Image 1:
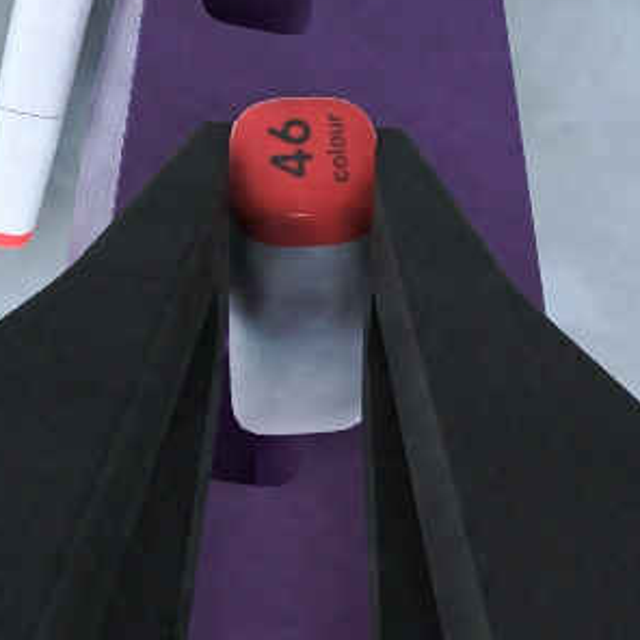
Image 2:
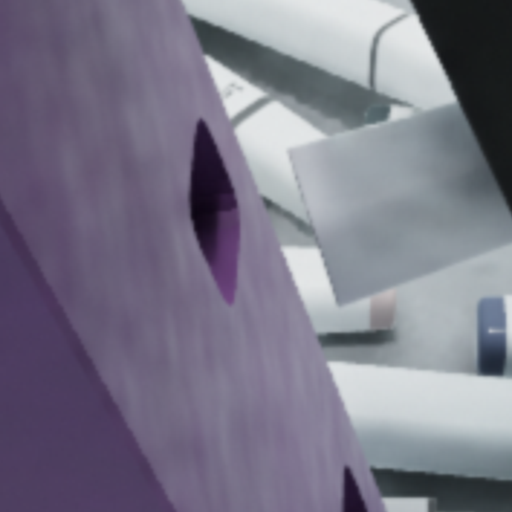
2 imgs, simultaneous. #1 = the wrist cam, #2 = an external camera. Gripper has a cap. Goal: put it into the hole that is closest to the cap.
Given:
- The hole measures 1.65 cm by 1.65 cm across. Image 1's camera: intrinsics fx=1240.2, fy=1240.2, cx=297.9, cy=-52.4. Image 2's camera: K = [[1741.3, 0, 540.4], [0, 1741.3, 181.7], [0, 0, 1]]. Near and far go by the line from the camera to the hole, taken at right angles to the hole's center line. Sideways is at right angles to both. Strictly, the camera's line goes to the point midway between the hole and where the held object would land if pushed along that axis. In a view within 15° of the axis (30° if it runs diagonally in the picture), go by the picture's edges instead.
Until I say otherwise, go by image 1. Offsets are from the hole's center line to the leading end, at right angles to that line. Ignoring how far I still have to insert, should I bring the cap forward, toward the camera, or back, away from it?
I should bring it forward.
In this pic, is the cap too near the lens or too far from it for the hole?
Too far
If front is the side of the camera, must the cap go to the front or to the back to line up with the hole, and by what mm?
To the front, 2.1 mm.
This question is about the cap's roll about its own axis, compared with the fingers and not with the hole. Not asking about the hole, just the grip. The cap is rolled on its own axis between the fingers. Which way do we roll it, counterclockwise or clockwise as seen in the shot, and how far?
Clockwise, 6°
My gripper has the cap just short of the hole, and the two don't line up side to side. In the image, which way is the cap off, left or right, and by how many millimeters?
Right, 3.9 mm
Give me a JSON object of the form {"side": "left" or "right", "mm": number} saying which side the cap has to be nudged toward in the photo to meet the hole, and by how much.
{"side": "left", "mm": 3.9}
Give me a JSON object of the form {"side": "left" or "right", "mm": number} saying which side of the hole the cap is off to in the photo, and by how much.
{"side": "right", "mm": 3.9}
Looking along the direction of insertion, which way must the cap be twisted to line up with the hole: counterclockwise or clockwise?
clockwise
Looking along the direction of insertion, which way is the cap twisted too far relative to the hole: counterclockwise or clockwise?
counterclockwise
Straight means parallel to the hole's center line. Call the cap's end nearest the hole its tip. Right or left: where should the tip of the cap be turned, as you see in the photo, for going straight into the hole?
left
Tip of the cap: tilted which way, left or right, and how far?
14° to the right
